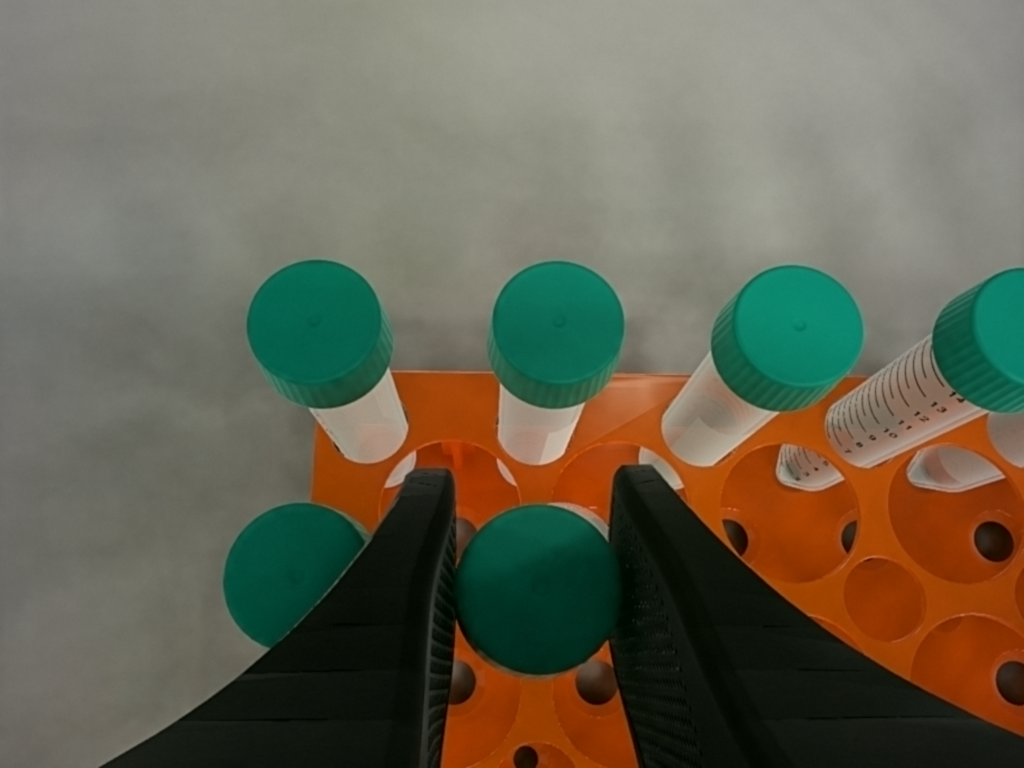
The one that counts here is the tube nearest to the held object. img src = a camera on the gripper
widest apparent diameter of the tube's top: 122 px
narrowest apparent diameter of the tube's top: 118 px
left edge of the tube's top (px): (500, 561)
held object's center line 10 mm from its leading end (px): (539, 587)
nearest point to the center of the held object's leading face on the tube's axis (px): (564, 558)
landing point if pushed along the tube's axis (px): (532, 595)
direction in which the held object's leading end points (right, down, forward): [-0.02, 0.29, 0.96]
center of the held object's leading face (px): (534, 592)

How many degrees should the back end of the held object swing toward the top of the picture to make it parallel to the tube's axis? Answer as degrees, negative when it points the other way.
0
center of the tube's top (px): (561, 561)
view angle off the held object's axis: 5°

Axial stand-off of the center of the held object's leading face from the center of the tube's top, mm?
Can't tell exactly from nearly end-on: probably 0 to 9 mm. A look from the side would settle it.

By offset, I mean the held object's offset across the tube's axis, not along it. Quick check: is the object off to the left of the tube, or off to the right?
It's off to the left.

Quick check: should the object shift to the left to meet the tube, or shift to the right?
It should shift to the right.

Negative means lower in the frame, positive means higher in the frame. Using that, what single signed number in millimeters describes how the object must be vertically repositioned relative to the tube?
+4 mm
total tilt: 0°
